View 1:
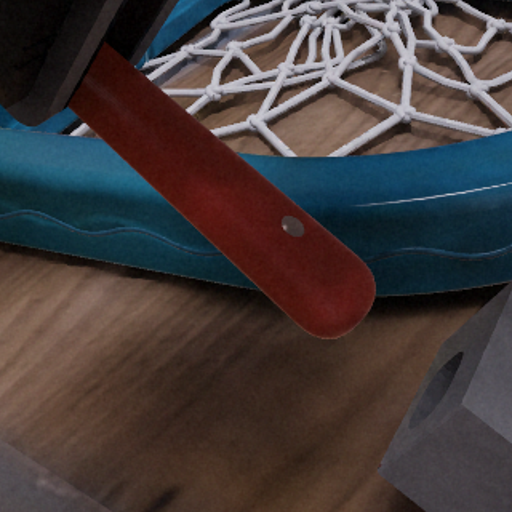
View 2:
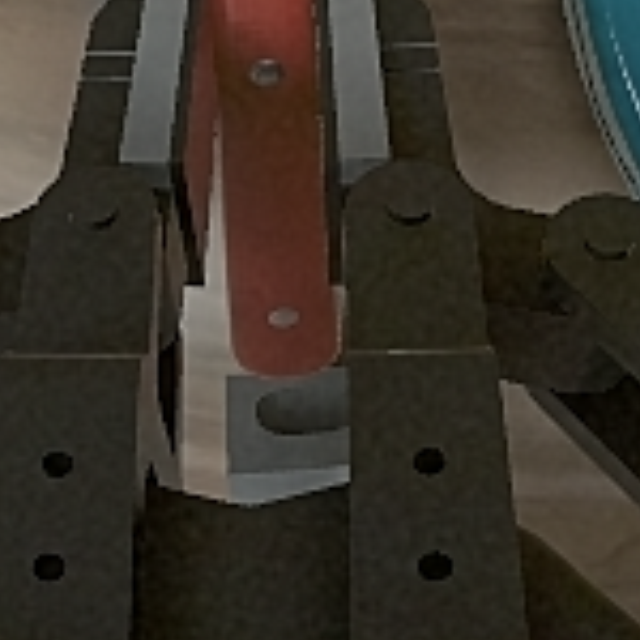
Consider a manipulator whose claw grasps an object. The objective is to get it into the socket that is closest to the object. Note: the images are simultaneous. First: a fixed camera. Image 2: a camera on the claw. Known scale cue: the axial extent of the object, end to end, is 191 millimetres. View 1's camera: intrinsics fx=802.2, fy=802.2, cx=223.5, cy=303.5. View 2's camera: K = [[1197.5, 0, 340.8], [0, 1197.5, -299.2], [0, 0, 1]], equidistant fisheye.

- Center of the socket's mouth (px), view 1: (436, 389)
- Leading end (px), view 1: (361, 319)
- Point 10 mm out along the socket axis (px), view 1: (389, 352)
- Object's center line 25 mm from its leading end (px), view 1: (249, 218)
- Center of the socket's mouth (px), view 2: (308, 409)
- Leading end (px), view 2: (287, 365)
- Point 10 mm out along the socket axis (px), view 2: (305, 373)
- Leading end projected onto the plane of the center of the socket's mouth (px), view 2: (294, 429)
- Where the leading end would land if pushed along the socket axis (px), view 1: (446, 386)

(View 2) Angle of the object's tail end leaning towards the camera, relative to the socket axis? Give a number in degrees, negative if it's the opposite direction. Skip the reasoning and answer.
5

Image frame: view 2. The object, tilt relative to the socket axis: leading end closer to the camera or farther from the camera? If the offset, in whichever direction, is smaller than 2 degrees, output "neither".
Farther

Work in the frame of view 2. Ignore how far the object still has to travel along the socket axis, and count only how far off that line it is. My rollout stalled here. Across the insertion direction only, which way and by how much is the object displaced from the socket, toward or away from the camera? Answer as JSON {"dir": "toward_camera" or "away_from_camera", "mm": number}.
{"dir": "toward_camera", "mm": 4.3}

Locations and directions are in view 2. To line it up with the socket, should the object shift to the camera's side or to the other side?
the other side

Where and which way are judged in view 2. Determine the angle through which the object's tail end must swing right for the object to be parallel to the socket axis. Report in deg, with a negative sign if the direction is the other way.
-1

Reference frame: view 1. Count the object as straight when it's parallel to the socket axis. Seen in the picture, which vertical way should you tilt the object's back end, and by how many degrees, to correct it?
Down, 4°

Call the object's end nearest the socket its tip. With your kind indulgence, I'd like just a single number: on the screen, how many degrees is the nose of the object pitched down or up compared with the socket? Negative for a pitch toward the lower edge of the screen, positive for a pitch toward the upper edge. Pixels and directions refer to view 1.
-4°
